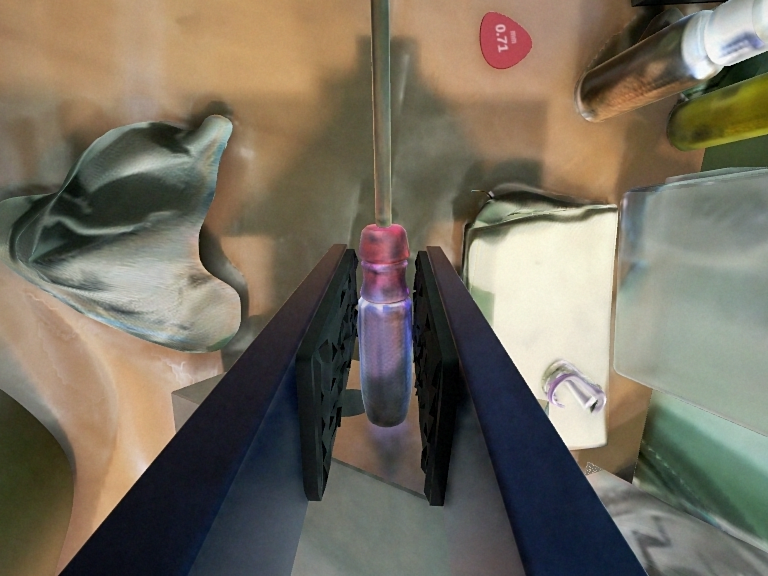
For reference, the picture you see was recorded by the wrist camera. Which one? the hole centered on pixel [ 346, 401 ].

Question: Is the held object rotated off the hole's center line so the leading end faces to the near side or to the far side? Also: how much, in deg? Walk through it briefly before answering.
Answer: If it were straight, the held object would be seen about 62° from end-on
It's seen about 49° from end-on
Its back end leans 62 - 49 = 13° to the near side, so its leading end points to the far side
Answer: Far side, 13°
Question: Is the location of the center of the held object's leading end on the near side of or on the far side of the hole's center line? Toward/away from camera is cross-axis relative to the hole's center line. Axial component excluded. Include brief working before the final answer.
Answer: Leading end at (386, 415), hole at (346, 401)
Gap along the axis ≈ 1.4 mm
Pushed straight in, it lands at (387, 420)
Its miss has a component of 20.3 px to the near side
Scale that way ≈ 1.52 px/mm
Offset = 20.3 / 1.52 = 13.4 mm
Answer: Near side
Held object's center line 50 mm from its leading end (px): (384, 254)
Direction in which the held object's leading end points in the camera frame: [0.02, 0.93, 0.36]
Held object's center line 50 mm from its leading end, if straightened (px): (382, 247)
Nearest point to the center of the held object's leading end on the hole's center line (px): (346, 397)
